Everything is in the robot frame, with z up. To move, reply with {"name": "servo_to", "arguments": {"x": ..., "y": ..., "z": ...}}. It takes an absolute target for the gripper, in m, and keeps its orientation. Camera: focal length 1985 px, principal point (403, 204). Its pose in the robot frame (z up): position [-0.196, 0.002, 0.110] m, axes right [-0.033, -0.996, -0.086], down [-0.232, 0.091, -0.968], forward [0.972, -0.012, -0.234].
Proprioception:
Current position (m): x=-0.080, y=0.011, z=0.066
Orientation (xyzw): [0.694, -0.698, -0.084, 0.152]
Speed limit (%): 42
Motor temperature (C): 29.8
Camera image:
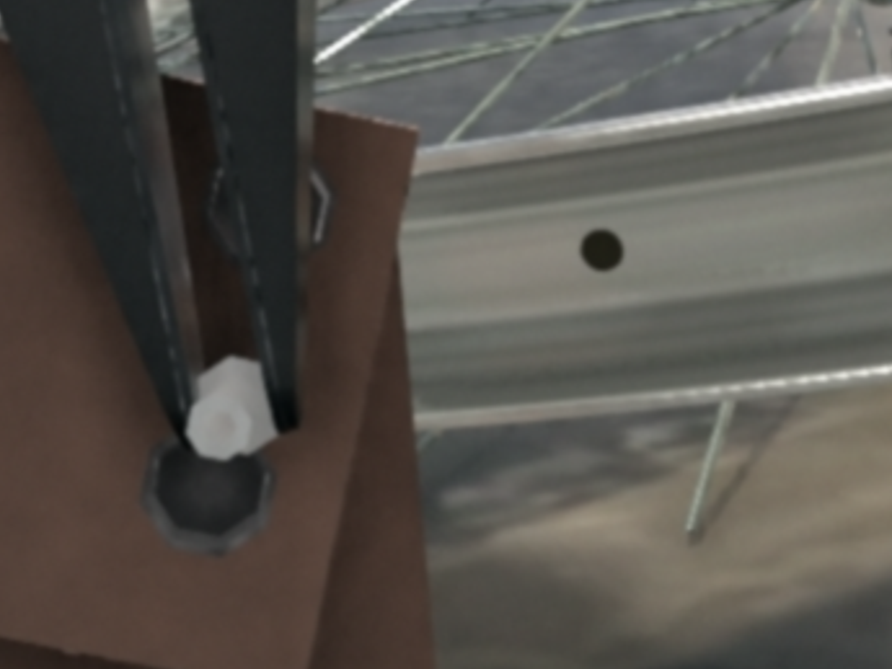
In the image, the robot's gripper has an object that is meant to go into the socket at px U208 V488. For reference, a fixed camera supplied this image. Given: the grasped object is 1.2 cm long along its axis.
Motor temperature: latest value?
29.8 C

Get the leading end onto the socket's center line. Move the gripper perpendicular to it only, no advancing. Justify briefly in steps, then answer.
Now at x=-0.080, y=0.011, z=0.066
Move by x=-0.002, y=0.003, z=-0.007
x: -0.080 - 0.002 = -0.082
y: 0.011 + 0.003 = 0.014
z: 0.066 - 0.007 = 0.059
Answer: {"name": "servo_to", "arguments": {"x": -0.082, "y": 0.014, "z": 0.059}}
